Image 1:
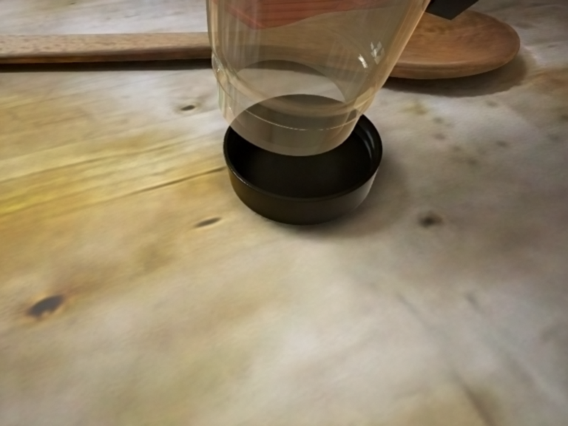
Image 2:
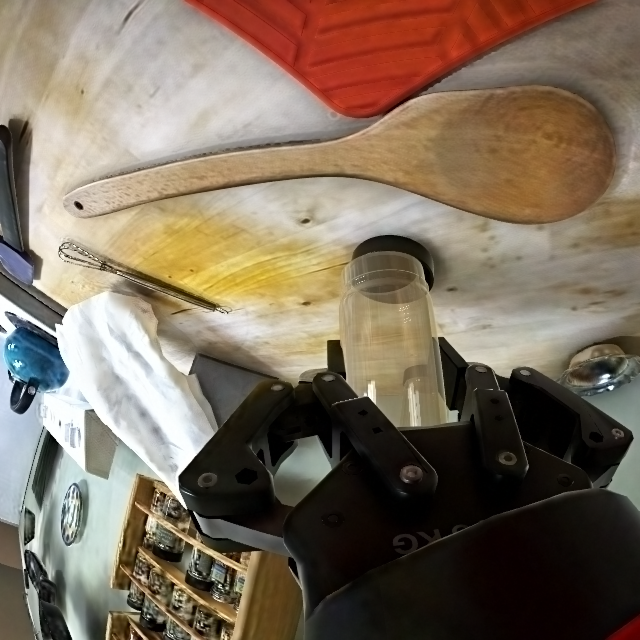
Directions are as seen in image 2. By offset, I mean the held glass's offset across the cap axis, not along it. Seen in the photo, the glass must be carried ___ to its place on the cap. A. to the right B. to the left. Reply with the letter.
A
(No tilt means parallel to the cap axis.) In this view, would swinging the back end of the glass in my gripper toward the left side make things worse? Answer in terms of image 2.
No
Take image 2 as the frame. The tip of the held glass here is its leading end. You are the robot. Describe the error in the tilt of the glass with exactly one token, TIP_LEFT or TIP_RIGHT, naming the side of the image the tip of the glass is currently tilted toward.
TIP_LEFT
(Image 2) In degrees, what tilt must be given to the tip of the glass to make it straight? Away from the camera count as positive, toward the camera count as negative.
+7°
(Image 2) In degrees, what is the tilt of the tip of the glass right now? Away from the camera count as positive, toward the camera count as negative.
-7°
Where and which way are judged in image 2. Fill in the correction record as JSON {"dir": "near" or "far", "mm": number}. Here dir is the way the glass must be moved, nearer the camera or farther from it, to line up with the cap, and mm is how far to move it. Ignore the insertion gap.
{"dir": "far", "mm": 11.0}
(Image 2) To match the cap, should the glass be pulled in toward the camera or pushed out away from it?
Pushed out
